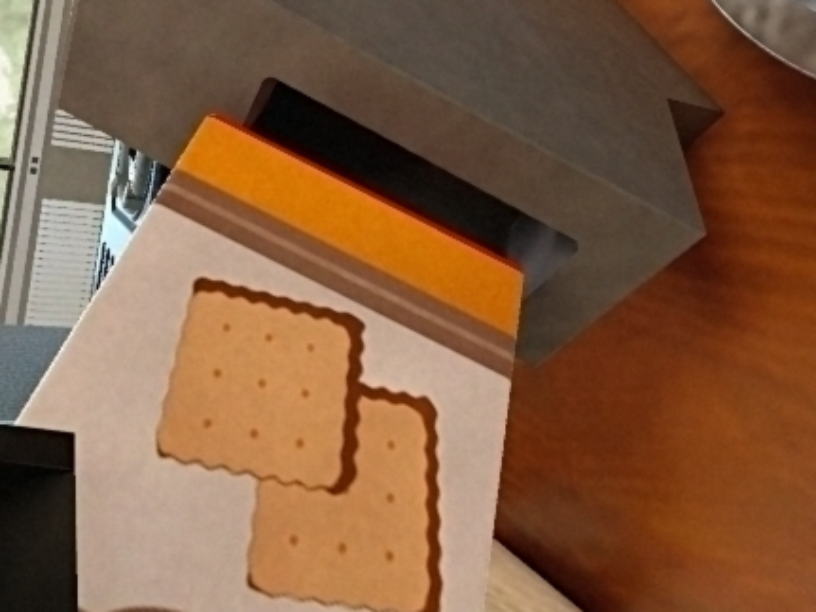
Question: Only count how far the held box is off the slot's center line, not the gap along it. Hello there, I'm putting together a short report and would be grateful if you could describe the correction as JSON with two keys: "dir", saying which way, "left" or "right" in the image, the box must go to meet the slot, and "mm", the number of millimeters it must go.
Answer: {"dir": "right", "mm": 5.5}
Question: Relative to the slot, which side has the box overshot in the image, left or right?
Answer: Left
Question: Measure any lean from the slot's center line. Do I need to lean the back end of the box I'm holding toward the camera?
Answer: Yes.
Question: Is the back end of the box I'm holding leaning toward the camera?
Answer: No.
